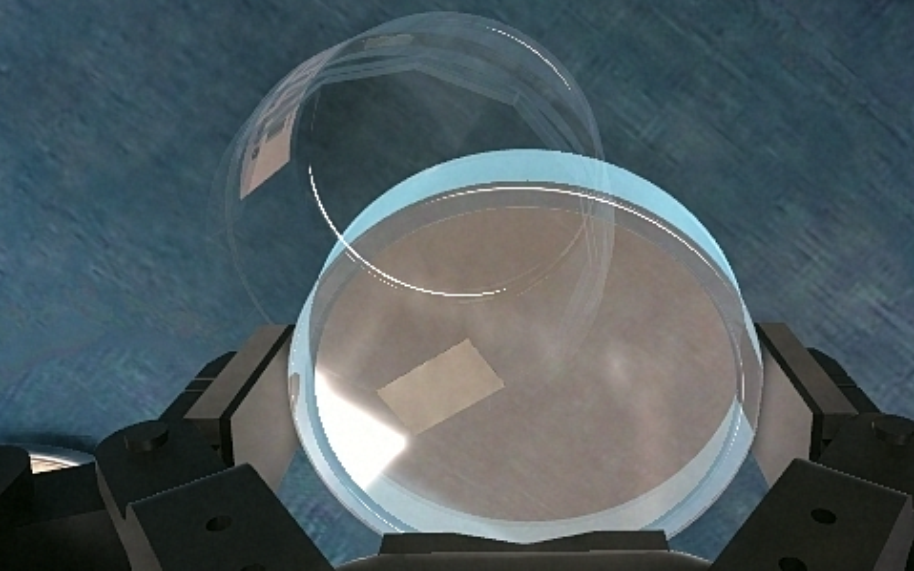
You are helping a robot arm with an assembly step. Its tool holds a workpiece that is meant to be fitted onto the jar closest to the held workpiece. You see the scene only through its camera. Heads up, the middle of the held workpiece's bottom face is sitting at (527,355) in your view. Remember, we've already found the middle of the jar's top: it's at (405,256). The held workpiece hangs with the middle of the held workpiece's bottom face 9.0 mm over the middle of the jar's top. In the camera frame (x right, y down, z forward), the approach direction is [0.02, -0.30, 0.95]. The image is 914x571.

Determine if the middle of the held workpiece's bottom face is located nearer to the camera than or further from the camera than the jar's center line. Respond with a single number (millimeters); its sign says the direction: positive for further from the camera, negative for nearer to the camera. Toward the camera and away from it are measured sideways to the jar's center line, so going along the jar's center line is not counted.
10

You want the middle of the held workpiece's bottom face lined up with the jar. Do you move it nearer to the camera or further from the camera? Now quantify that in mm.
Nearer, 10 mm

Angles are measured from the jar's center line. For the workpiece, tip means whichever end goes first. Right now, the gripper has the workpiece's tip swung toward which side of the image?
Left

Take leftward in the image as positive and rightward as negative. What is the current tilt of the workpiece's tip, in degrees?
2°

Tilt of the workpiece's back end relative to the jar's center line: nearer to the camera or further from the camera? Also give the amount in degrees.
Further, 4°

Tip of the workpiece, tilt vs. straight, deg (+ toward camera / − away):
4°

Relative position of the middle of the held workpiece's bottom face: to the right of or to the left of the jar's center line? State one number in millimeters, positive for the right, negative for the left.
28

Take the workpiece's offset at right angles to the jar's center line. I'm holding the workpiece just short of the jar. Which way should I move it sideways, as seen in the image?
Left.

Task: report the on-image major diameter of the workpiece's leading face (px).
438 px

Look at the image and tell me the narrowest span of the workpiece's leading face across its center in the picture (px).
370 px

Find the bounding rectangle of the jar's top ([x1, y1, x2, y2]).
[215, 66, 597, 422]

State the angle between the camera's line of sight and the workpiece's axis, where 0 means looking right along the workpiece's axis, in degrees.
34°

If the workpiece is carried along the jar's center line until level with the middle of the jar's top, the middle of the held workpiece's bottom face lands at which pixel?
(529,332)

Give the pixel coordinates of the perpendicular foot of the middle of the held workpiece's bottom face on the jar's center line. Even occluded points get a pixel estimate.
(396,274)

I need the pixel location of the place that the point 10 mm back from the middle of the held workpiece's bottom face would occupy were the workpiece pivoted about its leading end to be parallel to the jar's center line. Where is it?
(525,383)
